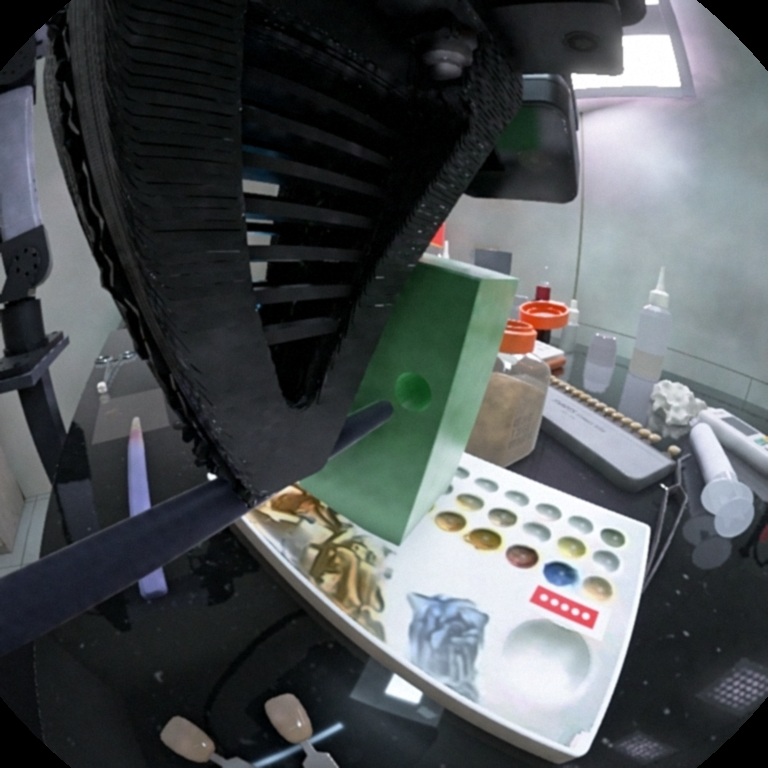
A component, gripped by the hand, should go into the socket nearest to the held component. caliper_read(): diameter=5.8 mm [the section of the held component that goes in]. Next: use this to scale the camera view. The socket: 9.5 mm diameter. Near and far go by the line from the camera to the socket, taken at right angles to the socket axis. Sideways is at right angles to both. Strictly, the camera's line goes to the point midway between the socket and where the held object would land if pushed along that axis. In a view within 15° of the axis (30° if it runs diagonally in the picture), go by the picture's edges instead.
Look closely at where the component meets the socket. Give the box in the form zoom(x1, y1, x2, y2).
zoom(320, 330, 470, 480)
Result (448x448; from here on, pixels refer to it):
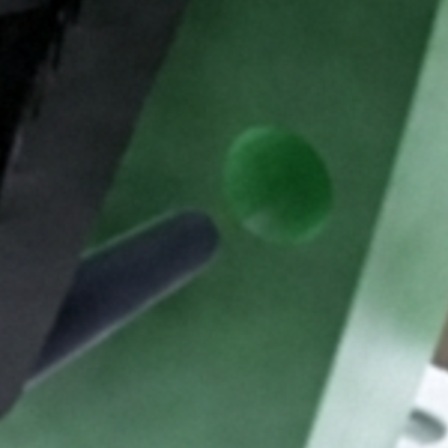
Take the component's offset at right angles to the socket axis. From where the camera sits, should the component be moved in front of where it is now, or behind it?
in front
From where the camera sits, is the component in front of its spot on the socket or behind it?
behind
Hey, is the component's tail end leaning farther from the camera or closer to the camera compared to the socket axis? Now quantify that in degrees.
farther, 4°
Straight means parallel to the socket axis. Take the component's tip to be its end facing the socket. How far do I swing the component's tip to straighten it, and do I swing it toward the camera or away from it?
4°, away from the camera
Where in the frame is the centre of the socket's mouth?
(276, 186)
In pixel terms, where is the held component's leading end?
(203, 231)
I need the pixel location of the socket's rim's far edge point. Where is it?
(234, 213)
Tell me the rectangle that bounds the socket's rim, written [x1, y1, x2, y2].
[223, 126, 332, 245]
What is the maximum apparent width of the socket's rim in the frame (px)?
123 px
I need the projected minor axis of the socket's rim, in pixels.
102 px
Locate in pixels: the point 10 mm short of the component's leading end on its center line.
(119, 279)
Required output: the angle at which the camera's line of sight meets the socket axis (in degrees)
34°
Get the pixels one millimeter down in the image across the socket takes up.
13.0
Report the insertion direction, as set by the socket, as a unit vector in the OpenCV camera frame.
[0.54, -0.28, 0.80]
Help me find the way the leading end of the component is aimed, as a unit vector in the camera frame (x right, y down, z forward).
[0.59, -0.29, 0.75]
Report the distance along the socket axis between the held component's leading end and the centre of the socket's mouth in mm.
3.6 mm
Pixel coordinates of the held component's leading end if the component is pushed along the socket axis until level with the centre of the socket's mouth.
(227, 216)
